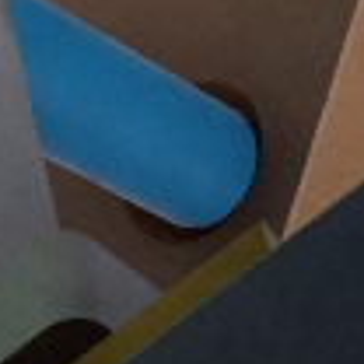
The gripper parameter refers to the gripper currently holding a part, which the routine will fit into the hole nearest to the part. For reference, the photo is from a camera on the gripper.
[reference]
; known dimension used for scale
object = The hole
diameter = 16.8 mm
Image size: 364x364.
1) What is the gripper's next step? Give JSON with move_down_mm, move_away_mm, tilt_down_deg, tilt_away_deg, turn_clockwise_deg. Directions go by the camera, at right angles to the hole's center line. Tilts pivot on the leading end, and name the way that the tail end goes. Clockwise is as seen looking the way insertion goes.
{"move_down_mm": 0.3, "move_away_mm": 3.1, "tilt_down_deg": -1, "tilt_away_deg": 2, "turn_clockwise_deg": 0}
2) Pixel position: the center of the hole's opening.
[190, 161]
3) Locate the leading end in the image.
[205, 167]
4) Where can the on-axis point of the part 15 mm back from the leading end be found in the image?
[110, 115]
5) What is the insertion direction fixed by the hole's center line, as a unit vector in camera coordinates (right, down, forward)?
[0.65, 0.42, 0.63]
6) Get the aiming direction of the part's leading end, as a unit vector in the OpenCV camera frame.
[0.64, 0.39, 0.66]
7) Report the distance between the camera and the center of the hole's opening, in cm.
24.6 cm
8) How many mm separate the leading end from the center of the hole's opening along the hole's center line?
1.1 mm
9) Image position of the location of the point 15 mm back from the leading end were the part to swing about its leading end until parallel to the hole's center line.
[108, 110]
